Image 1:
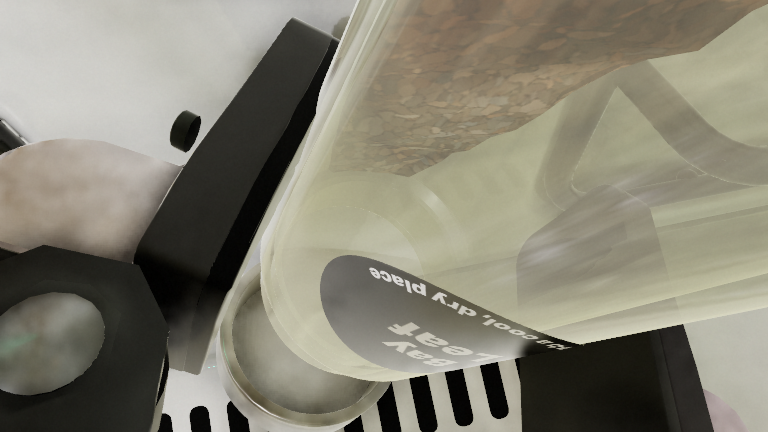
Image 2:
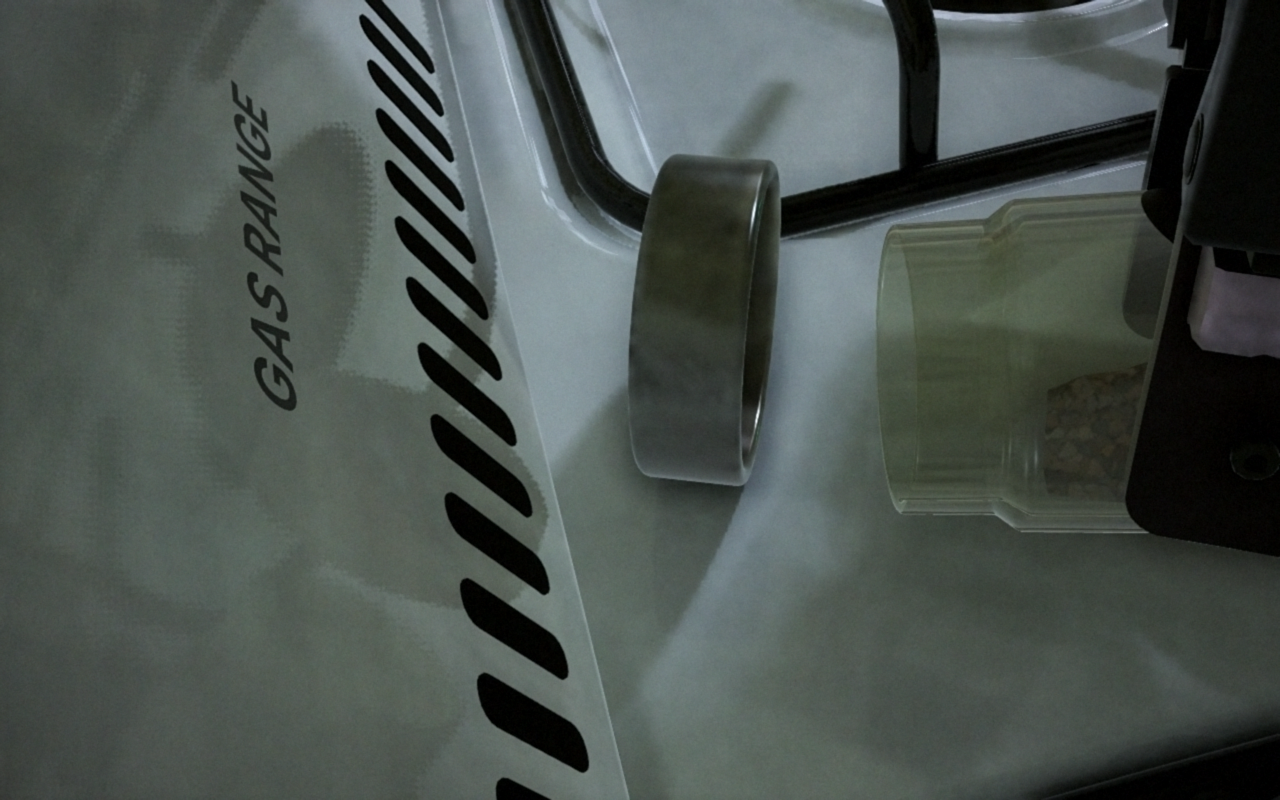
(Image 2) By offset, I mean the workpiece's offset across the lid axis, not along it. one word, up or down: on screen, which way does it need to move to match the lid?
up

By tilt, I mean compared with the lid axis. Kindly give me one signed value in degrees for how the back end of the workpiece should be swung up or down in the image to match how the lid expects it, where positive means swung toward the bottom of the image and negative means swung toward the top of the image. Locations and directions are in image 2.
+7°

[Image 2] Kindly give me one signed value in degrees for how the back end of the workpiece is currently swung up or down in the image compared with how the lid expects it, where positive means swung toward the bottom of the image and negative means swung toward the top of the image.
-7°

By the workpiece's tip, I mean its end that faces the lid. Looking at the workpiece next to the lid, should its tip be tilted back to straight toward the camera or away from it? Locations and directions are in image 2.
Its tip should be tilted back toward the camera.
